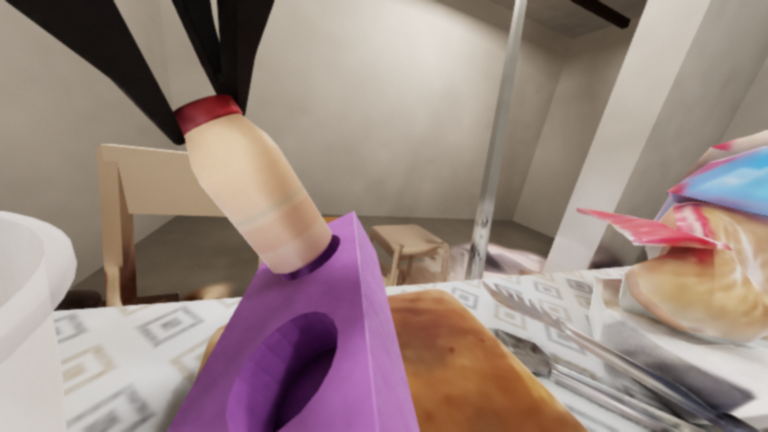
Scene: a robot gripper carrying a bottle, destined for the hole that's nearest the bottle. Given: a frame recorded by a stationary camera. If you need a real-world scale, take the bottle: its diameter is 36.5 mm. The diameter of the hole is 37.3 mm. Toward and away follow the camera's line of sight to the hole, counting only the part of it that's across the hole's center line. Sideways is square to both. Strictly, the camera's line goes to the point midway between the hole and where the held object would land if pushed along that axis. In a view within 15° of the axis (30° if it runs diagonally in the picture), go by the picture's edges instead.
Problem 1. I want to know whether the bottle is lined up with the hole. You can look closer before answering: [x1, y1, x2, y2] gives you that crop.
[100, 20, 430, 350]
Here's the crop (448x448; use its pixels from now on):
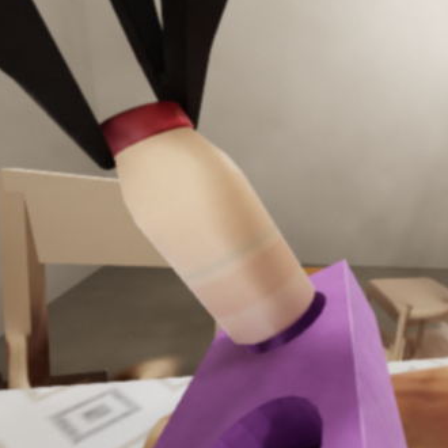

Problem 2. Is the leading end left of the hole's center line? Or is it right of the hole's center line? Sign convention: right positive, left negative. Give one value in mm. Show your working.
Leading end at x=277, y=315, hole at x=285, y=319
Gap along the axis ≈ 3.7 mm
Pushed straight in, it lands at x=282, y=322
Its miss has a component of 4.3 px left
Scale that way ≈ 2.55 px/mm
Offset = 4.3 / 2.55 = 1.7 mm
So: -1.7

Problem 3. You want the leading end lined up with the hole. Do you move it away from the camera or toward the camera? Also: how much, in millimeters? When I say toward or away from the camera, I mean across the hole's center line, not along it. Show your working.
Leading end at x=277, y=315, hole at x=285, y=319
Gap along the axis ≈ 3.7 mm
Pushed straight in, it lands at x=282, y=322
Its miss has a component of 0.6 px toward the camera
Scale that way ≈ 0.98 px/mm
Offset = 0.6 / 0.98 = 0.6 mm
So: away, 0.6 mm

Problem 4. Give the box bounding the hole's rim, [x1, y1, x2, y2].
[244, 291, 326, 353]

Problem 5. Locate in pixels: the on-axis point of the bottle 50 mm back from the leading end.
x=199, y=206

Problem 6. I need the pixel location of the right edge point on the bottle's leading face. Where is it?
x=313, y=291

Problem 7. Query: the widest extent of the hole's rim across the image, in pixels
96 px

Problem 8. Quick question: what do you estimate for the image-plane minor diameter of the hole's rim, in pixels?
37 px

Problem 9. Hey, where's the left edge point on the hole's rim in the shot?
x=244, y=348

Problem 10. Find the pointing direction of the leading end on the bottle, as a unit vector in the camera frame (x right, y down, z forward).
[0.40, 0.82, 0.40]

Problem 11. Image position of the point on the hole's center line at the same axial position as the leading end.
x=281, y=312

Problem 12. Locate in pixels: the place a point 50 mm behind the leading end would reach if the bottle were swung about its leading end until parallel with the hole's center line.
x=199, y=206
